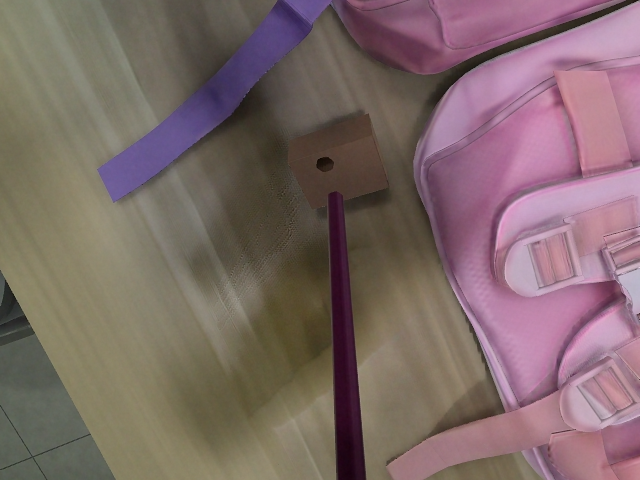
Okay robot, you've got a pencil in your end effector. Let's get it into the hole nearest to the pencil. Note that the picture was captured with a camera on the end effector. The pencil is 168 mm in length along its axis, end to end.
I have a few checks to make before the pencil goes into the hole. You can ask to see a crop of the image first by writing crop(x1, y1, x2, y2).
crop(250, 120, 390, 260)
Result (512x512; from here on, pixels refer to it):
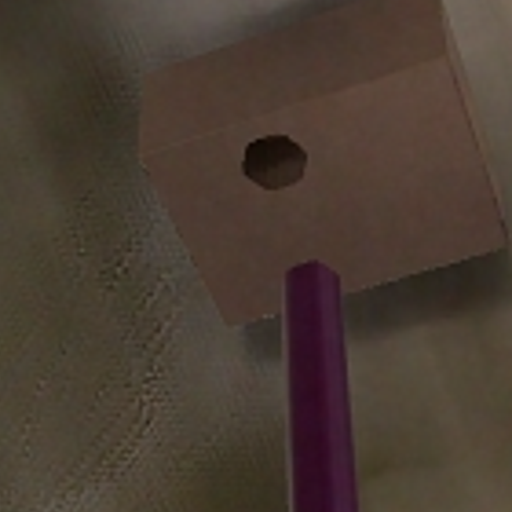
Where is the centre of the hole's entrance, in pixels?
(274,162)
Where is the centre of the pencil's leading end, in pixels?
(310,283)
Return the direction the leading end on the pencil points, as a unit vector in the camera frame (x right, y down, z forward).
[-0.01, -0.65, 0.76]
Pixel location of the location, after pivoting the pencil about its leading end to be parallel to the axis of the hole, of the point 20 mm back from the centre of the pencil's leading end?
(315,383)
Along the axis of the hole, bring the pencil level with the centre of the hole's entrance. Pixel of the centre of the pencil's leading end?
(303,140)
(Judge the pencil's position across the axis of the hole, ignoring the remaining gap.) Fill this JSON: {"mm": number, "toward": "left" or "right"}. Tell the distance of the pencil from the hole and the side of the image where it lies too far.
{"mm": 4.5, "toward": "right"}
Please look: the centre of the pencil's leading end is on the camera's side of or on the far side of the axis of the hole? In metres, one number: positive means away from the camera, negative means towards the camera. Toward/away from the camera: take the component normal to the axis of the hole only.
-0.0038
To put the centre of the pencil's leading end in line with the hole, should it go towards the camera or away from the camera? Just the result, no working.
Away
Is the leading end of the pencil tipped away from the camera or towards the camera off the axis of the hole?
Away
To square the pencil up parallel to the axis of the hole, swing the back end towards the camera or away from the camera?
Away
